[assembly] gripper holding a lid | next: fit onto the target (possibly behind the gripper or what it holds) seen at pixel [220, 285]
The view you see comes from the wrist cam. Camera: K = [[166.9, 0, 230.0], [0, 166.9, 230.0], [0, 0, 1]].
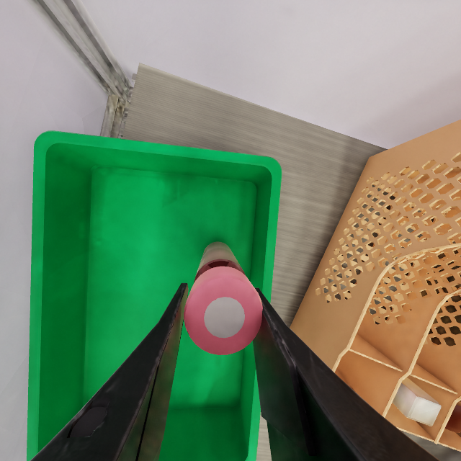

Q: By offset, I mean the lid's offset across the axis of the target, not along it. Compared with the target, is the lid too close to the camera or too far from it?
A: Too far
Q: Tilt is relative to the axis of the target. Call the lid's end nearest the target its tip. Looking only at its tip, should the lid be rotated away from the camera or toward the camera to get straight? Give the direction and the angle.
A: Toward the camera, 3°
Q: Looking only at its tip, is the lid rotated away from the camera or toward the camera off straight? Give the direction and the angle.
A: Away from the camera, 3°
